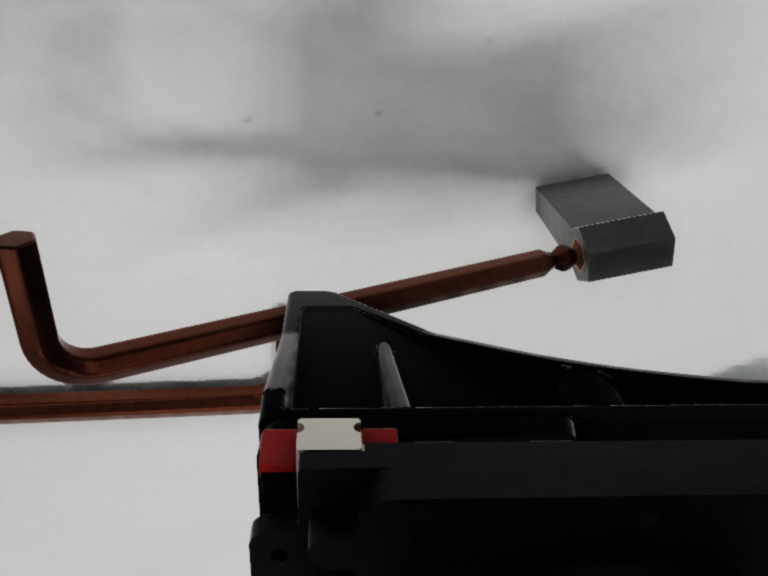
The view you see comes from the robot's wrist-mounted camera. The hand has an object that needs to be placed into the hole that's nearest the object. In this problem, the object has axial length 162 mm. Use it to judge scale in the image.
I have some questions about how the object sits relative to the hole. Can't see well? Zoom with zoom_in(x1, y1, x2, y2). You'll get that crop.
zoom_in(490, 190, 620, 320)
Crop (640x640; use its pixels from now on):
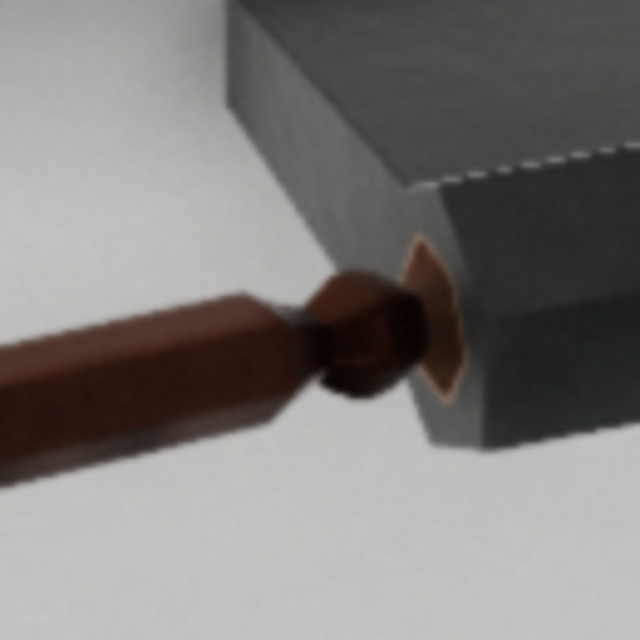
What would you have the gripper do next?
Tilt the object's tail end 21.8° to the far side, pivoting on its leading end. Then push it straight in.
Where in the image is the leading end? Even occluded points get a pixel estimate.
(408, 323)
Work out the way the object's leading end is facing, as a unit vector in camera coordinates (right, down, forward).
[0.89, -0.19, 0.42]
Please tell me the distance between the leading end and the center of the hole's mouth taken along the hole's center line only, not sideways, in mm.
1.6
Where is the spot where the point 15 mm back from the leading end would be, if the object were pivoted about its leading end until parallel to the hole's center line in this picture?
(187, 365)
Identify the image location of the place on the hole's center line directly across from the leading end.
(409, 323)
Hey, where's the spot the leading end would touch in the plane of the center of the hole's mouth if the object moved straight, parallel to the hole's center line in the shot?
(432, 318)
